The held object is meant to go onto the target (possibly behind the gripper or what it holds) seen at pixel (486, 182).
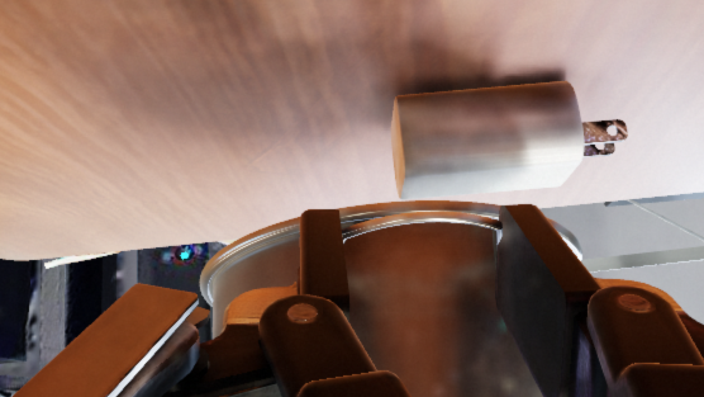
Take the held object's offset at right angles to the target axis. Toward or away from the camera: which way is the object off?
Toward the camera

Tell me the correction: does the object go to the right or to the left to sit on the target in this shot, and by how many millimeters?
To the right, 29 millimeters

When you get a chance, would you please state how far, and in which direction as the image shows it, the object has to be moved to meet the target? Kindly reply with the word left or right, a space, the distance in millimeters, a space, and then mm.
right 29 mm

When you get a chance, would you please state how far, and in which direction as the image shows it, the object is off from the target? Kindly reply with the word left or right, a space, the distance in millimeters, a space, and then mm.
left 29 mm

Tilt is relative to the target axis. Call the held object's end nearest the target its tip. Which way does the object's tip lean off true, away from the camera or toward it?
Away

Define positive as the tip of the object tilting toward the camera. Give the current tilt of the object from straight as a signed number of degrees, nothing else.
-9
